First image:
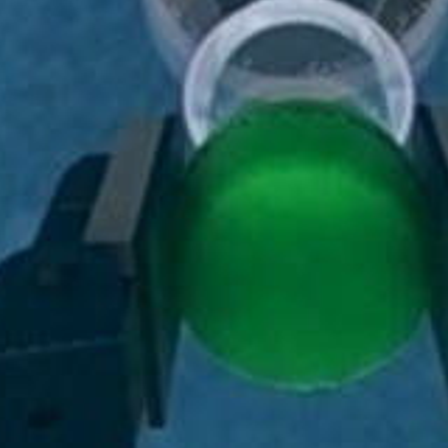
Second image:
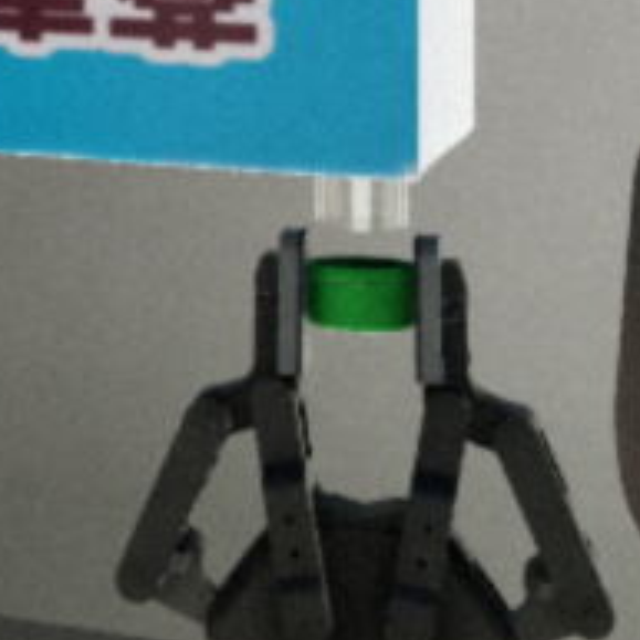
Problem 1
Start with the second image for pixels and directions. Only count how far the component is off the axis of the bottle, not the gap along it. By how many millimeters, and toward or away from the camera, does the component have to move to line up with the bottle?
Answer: 2 mm toward the camera.

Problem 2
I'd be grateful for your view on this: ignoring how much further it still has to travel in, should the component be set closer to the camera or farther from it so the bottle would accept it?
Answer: closer

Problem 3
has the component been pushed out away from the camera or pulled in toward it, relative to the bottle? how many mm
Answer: pushed out away from the camera, 2 mm

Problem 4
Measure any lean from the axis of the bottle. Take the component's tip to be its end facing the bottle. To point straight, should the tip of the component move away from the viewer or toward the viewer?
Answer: toward
